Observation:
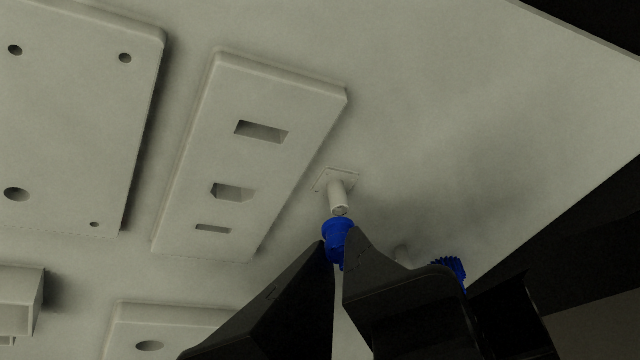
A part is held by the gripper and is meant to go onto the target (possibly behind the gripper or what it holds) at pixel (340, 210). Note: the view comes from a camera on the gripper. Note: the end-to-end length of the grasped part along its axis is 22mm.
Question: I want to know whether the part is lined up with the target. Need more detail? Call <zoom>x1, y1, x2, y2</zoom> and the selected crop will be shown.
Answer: <zoom>280, 190, 390, 300</zoom>
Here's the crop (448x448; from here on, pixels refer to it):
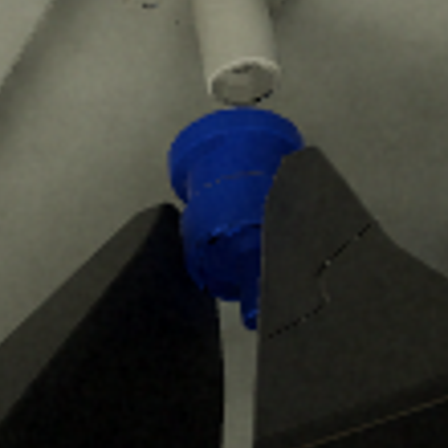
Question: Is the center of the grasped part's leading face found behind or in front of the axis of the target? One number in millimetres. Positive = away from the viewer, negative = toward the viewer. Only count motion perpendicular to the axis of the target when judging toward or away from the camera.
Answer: +0.3
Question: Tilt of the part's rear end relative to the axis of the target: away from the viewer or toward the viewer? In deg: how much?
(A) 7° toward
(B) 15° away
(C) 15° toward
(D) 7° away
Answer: A
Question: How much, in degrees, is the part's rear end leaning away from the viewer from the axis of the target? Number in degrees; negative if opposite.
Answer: -7
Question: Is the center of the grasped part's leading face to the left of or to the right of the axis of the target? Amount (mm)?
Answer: Left, 2.4 mm
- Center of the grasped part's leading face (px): (235, 151)
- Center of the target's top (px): (245, 84)
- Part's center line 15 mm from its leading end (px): (252, 264)
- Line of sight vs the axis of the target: 54°
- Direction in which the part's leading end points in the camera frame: [-0.08, -0.68, 0.73]
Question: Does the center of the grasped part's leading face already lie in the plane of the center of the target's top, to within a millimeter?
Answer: No
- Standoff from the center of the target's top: 8.1 mm
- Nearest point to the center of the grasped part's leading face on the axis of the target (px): (258, 145)
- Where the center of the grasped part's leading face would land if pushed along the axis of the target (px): (223, 90)
